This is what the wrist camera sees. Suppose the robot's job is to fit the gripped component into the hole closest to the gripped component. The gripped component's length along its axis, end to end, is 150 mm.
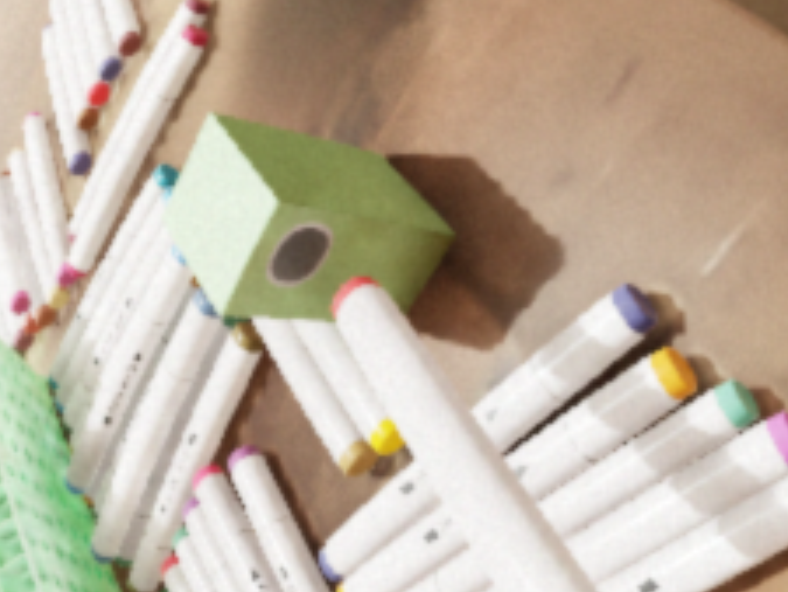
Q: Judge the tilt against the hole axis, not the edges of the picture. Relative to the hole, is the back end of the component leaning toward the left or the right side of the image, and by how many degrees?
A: Toward the left side, 3.6 degrees

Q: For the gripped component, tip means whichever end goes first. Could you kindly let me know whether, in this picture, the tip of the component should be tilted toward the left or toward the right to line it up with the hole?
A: The tip should be tilted toward the left.

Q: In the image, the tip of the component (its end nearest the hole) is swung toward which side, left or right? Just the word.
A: right

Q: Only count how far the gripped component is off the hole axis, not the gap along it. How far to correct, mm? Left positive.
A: 5 mm

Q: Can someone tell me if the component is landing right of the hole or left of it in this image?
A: It's landing right of it.

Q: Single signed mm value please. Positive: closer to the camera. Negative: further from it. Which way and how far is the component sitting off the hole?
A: 6

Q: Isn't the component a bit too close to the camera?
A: Yes

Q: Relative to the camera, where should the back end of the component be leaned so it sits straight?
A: Away from the camera

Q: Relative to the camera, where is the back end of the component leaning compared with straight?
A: Toward the camera
